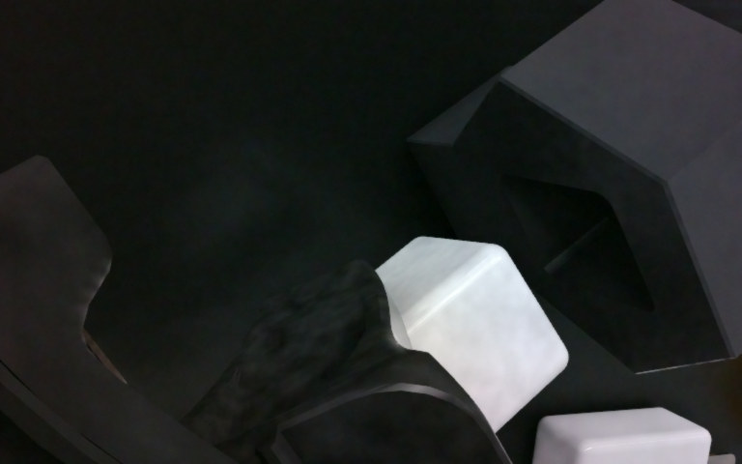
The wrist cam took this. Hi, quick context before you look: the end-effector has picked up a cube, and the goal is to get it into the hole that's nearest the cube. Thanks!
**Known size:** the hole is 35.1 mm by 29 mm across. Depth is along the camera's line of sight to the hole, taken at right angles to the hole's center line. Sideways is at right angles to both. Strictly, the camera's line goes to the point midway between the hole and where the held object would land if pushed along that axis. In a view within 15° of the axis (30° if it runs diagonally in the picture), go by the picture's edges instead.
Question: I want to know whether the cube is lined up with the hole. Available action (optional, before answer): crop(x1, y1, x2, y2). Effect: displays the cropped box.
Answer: crop(322, 44, 742, 464)
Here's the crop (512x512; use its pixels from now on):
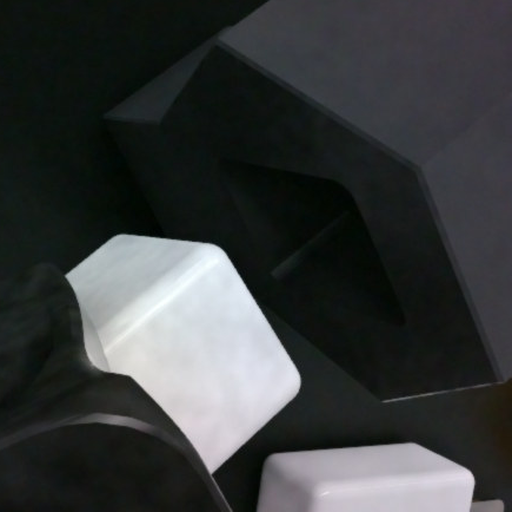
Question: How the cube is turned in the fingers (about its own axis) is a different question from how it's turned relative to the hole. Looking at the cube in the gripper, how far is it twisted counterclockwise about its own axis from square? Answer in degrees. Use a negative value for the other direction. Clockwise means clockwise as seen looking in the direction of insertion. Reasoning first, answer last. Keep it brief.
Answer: Across its leading end, its midline runs from (167, 232) to (251, 365)
Square in the fingers, that would run from (173, 233) to (244, 362)
So it's rolled about 8° counterclockwise
Final answer: +8
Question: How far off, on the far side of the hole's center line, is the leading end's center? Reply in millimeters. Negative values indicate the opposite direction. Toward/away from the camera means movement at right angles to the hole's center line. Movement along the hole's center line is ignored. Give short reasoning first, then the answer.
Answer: Leading end at (210, 300), hole at (306, 238)
Gap along the axis ≈ 22.2 mm
Pushed straight in, it lands at (309, 219)
Its miss has a component of 15.2 px toward the camera
Scale that way ≈ 2.71 px/mm
Offset = 15.2 / 2.71 = 5.6 mm
Final answer: -5.6
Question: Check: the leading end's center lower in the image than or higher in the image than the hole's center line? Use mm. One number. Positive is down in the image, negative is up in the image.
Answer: -2.0
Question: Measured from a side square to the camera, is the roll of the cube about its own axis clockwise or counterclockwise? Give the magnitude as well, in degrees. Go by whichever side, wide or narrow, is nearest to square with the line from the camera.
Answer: clockwise, 24 deg
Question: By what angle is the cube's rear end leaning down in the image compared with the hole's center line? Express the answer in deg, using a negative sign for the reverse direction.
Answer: +1
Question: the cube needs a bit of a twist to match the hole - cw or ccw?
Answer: cw
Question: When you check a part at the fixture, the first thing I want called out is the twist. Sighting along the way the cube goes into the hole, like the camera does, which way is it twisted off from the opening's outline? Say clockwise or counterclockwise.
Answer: counterclockwise
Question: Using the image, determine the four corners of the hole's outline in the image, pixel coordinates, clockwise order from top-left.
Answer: (212, 155), (347, 182), (411, 331), (273, 281)
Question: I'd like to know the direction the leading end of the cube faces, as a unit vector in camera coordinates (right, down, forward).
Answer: [0.76, -0.59, 0.28]
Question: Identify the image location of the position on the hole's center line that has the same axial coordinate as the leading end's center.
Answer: (209, 317)
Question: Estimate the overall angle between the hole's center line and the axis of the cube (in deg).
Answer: 2 deg
